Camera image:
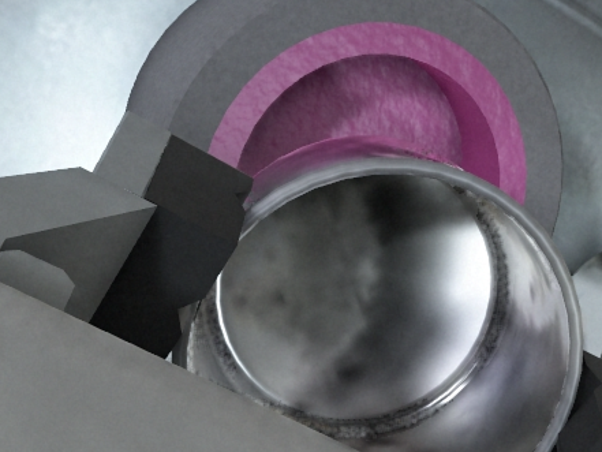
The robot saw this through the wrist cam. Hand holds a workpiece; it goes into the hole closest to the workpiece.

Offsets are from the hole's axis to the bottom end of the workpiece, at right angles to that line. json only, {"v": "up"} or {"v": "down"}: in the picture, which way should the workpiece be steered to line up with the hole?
{"v": "up"}
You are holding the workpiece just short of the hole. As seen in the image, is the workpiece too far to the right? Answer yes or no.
No
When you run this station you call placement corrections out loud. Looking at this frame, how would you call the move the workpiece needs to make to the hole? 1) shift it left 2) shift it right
2
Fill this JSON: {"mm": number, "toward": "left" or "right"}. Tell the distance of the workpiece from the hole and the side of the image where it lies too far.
{"mm": 11, "toward": "left"}
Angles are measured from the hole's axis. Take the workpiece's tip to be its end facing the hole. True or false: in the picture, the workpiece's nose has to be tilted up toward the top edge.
True
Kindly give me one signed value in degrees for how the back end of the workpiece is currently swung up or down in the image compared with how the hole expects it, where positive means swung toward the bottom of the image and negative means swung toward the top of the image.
-2°
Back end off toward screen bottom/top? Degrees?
Toward screen top, 2°
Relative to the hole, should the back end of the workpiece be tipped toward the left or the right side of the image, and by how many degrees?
Toward the right side, 12 degrees
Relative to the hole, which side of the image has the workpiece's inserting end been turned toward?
Right
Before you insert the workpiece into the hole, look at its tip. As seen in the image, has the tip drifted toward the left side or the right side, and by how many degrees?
The right side, 12 degrees
